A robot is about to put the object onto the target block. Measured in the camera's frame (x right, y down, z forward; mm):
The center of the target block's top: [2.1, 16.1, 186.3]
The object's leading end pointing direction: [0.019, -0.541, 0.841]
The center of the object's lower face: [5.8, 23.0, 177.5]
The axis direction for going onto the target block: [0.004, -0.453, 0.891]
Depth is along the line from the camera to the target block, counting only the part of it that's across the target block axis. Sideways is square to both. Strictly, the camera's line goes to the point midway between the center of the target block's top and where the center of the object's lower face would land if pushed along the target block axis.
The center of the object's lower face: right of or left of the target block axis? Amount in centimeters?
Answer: 0.37 cm right
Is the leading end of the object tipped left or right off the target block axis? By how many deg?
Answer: 1° right
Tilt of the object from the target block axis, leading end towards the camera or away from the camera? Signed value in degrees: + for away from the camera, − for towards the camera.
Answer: -6
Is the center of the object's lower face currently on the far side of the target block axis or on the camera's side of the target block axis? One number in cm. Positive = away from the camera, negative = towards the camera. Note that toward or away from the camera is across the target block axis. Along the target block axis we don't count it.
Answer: 0.24
